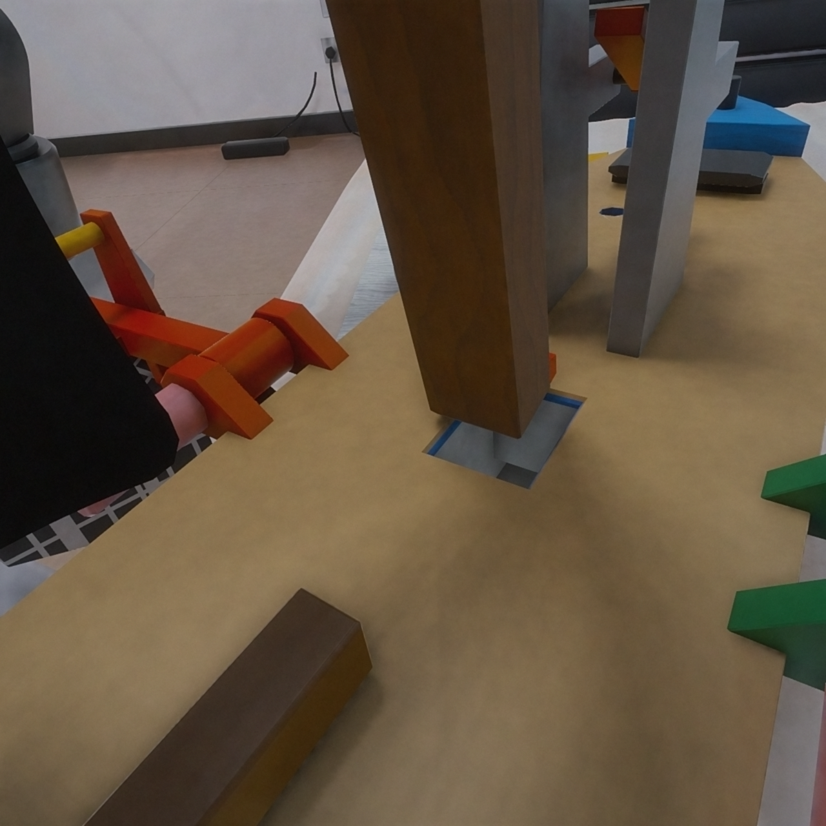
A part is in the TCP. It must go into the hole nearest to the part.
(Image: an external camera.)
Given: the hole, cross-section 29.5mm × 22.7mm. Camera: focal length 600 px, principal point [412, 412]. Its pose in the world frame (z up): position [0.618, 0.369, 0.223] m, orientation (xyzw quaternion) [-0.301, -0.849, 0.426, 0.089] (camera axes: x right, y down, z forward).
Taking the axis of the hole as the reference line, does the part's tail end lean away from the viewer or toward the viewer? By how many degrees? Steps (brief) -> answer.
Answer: If it were straight, the part would be seen about 53° from end-on
It's seen about 43° from end-on
Its tail end leans 53 - 43 = 10° toward the viewer, so its bottom points away from the viewer
Answer: toward, 10°

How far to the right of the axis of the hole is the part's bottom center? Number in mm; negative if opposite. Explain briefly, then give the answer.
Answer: Bottom at [496, 394], hole at [507, 424]
Gap along the axis ≈ 3.2 mm
Pushed straight in, it lands at [496, 405]
Its miss has a component of 10.1 px to the left
Scale that way ≈ 4.49 px/mm
Offset = 10.1 / 4.49 = 2.2 mm
Answer: -2.2

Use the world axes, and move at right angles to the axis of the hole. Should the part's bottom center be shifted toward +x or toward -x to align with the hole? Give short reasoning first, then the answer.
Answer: Move to the right ≈ 2.2 mm, along [-0.74, 0.67, 0.00]
Move away from the viewer ≈ -6.7 mm, along [-0.67, -0.74, 0.00]
x: 2.2 × -0.74 + -6.7 × -0.67 = 2.9 mm
Answer: +x

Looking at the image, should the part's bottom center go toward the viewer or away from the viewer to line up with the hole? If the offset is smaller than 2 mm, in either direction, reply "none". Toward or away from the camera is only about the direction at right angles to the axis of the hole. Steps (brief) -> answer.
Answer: Bottom at [496, 394], hole at [507, 424]
Gap along the axis ≈ 3.2 mm
Pushed straight in, it lands at [496, 405]
Its miss has a component of 18.7 px away from the viewer
Scale that way ≈ 2.81 px/mm
Offset = 18.7 / 2.81 = 6.7 mm
Answer: toward

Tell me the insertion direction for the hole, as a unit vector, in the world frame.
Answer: [0.00, 0.00, -1.00]

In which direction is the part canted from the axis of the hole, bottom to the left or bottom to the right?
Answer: right

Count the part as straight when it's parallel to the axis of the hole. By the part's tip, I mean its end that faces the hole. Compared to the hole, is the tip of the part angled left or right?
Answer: Right.

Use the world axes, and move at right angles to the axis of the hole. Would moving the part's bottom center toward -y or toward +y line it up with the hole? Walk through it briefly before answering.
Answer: Move to the right ≈ 2.2 mm, along [-0.74, 0.67, 0.00]
Move away from the viewer ≈ -6.7 mm, along [-0.67, -0.74, 0.00]
y: 2.2 × 0.67 + -6.7 × -0.74 = 6.4 mm
Answer: +y

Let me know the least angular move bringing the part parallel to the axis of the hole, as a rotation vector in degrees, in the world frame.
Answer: [4, -9, 0]

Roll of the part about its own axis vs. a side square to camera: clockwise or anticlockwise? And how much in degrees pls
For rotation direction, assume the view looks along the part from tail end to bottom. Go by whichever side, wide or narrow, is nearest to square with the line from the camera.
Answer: clockwise, 31°

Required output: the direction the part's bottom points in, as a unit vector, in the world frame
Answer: [-0.16, -0.08, -0.98]

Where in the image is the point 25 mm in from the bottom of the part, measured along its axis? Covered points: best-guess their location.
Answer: [485, 307]

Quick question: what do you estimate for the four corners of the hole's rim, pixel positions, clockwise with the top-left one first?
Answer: [489, 373], [586, 398], [529, 488], [423, 451]

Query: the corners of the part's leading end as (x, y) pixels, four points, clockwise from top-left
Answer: [475, 352], [560, 373], [520, 443], [432, 415]

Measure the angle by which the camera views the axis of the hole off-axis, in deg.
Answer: 50°

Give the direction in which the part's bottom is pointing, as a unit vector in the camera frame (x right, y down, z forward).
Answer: [0.19, 0.66, 0.73]

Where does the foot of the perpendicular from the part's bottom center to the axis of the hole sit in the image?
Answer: [506, 412]

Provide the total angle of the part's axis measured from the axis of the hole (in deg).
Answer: 10°
